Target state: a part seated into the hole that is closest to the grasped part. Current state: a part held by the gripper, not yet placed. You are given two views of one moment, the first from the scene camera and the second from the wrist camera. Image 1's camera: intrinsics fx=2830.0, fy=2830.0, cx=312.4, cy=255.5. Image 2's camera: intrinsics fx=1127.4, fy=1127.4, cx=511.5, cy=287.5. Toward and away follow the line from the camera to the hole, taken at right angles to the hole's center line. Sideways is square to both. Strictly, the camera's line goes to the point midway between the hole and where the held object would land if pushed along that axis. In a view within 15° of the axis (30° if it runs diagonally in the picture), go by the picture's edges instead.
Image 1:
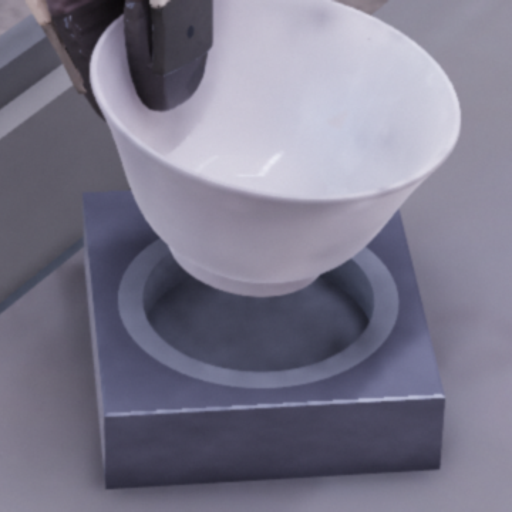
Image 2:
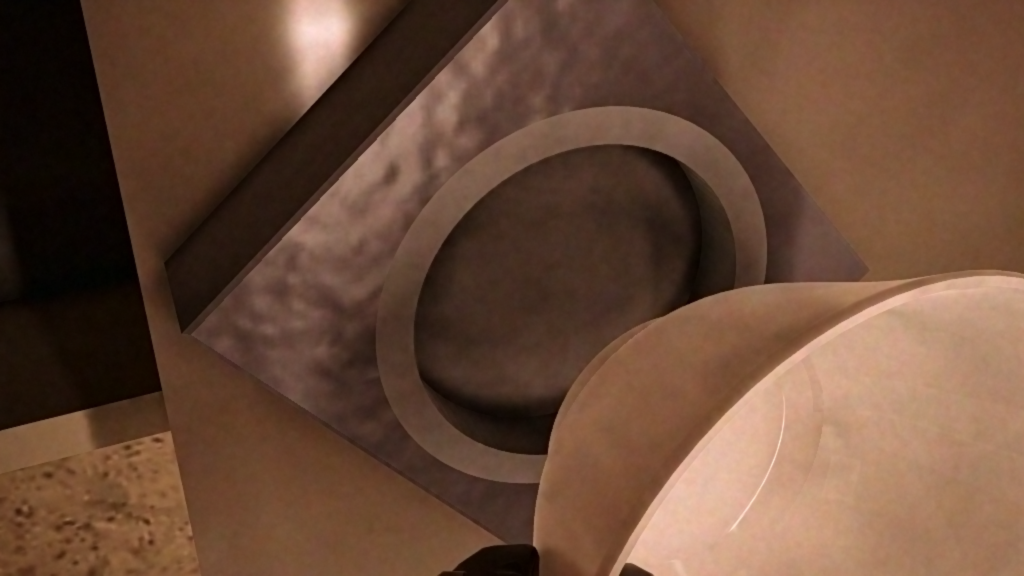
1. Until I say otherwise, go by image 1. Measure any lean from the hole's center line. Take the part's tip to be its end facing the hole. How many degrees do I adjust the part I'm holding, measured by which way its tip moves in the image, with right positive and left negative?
8°

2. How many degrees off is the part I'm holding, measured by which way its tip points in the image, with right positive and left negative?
-8°

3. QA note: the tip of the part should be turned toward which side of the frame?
Right

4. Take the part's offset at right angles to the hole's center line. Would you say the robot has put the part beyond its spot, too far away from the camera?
No

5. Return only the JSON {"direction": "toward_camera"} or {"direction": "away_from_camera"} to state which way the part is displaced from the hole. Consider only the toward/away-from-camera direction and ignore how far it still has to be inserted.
{"direction": "toward_camera"}

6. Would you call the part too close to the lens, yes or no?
Yes

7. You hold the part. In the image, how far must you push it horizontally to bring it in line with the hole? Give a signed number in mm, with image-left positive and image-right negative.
-4.5 mm

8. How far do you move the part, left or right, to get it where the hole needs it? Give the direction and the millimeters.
4.5 mm right
